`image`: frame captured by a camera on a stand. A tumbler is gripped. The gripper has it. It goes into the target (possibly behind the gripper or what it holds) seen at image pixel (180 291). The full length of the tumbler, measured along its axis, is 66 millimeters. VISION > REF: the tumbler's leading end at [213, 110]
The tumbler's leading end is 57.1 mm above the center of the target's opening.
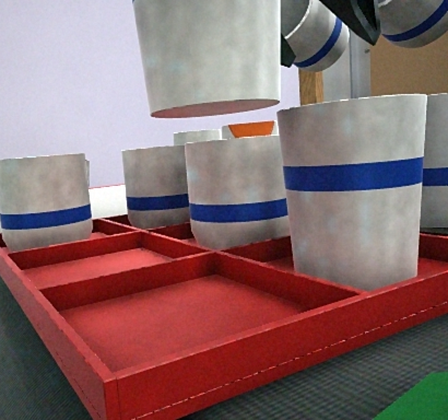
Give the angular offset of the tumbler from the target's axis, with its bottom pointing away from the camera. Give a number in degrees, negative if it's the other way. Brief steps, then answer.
Bottom at [213, 110]
30 mm back along its center line: [206, 19]
If it were straight, that would be at [207, 18]
The difference has a component of 0.4 px away from the camera
At about 0.87 px/mm, that's 0.4 / 0.87 = 0.5 mm
Its rear end leans asin(0.5 / 30) = 1° that way, so its bottom points toward the camera
So: -1
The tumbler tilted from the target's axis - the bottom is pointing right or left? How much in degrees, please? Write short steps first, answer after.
Bottom at [213, 110]
30 mm back along its center line: [206, 19]
If it were straight, that would be at [207, 18]
The difference has a component of 0.6 px left
At about 3.01 px/mm, that's 0.6 / 3.01 = 0.2 mm
Its rear end leans asin(0.2 / 30) = 0° that way
So: 0°
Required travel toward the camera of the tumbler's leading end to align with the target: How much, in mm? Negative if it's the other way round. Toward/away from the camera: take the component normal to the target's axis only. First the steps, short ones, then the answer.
Bottom at [213, 110], target at [180, 291]
Gap along the axis ≈ 57.1 mm
Pushed straight in, it lands at [225, 272]
Its miss has a component of 15.9 px away from the camera
Scale that way ≈ 0.86 px/mm
Offset = 15.9 / 0.86 = 18.5 mm
So: +18.5
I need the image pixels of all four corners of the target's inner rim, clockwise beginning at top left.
[37, 289], [214, 251], [361, 293], [111, 373]
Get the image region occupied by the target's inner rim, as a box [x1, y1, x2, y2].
[37, 251, 361, 373]
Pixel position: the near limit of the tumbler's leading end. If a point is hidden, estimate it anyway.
[217, 102]
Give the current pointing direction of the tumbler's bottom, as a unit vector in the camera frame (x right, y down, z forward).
[0.09, 0.99, 0.11]
